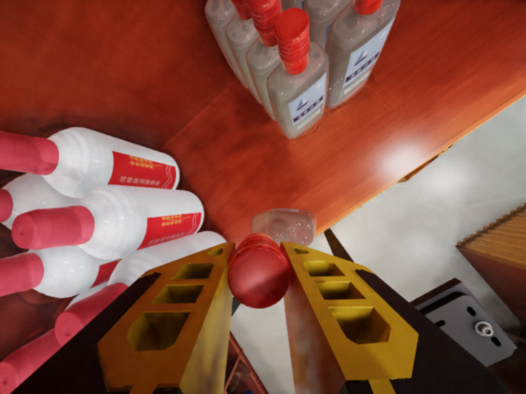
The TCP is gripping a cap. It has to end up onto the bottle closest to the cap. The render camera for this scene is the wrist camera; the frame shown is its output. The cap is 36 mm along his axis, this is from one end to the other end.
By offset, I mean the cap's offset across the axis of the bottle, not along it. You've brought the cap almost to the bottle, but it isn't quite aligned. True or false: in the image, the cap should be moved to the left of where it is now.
False

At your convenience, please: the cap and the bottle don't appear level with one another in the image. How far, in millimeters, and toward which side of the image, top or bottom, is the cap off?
Toward the bottom, 1.9 mm

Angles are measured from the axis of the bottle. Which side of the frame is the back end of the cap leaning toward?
Right

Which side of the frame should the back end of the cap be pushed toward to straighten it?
Left
